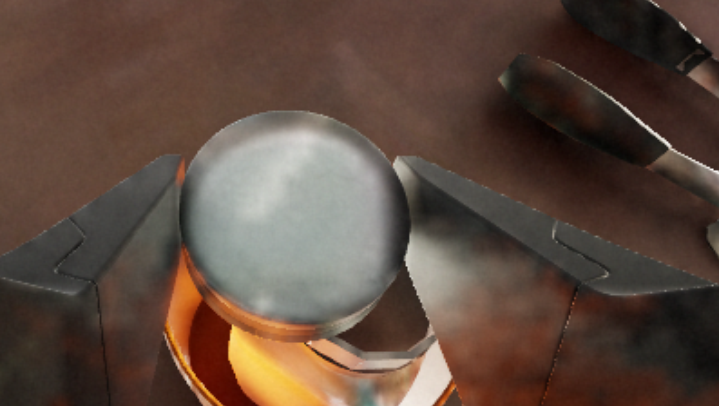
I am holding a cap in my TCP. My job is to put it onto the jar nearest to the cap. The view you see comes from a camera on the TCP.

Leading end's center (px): (287, 231)
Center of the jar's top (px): (371, 267)
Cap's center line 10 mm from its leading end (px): (293, 210)
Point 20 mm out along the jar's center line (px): (405, 227)
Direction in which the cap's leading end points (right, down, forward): [-0.02, 0.55, 0.84]
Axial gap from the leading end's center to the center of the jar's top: 4.2 mm
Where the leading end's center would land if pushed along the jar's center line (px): (284, 239)
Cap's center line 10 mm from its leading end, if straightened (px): (297, 209)

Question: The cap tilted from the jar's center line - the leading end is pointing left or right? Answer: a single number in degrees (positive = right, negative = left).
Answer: 4

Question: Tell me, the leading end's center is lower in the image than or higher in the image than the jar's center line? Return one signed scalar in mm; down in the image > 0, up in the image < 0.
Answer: -5.2

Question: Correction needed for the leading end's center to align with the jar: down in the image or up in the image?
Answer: Down
